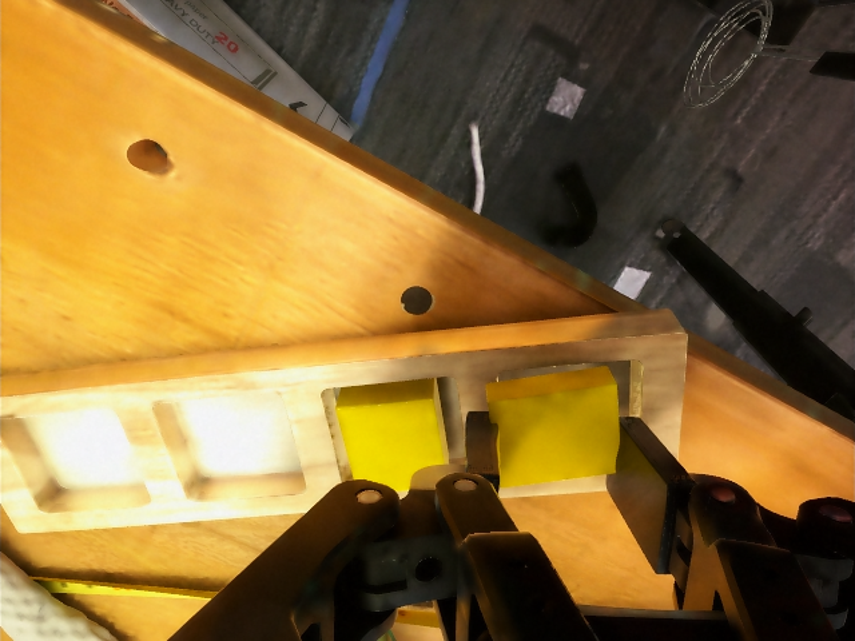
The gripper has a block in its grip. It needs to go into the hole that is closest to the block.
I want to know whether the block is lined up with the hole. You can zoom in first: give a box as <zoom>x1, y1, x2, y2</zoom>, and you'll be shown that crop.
<zoom>330, 130, 710, 510</zoom>
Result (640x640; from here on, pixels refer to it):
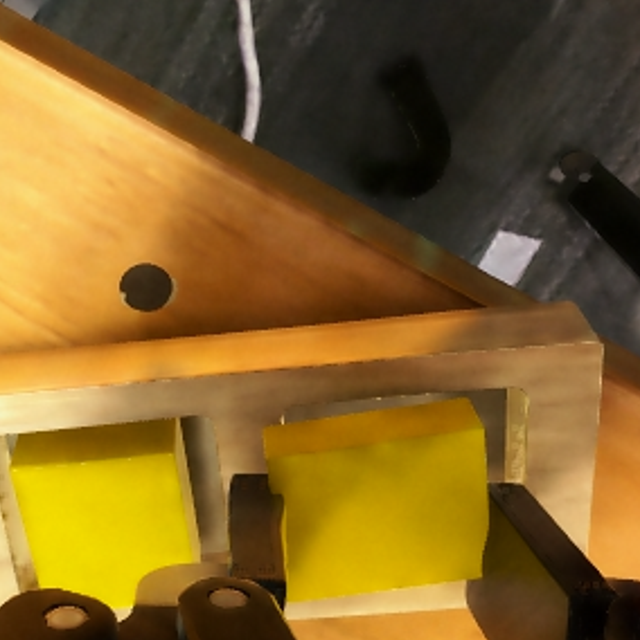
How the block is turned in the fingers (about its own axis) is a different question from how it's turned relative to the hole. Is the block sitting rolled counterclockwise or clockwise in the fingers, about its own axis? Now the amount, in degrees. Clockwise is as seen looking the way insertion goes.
Counterclockwise, 12°
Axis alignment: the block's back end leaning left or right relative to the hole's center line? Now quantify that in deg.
Right, 2°
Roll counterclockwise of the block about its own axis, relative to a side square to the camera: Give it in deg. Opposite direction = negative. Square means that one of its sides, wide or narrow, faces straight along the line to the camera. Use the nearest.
-8
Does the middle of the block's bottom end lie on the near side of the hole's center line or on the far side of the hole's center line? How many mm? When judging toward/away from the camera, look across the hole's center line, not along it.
Near side, 10.1 mm
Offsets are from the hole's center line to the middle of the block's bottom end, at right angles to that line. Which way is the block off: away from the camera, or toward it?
toward
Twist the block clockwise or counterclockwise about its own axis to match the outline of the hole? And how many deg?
Clockwise, 3°
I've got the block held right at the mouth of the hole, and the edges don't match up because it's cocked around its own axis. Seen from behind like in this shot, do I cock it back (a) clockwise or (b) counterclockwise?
a
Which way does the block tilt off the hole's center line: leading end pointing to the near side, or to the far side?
Far side
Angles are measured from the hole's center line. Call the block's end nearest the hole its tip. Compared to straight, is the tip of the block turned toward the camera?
No
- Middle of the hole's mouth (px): (405, 491)
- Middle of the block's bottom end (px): (371, 483)
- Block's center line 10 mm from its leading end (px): (381, 517)
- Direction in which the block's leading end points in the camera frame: [0.03, -0.36, 0.93]
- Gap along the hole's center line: 9.6 mm
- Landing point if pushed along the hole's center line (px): (363, 450)
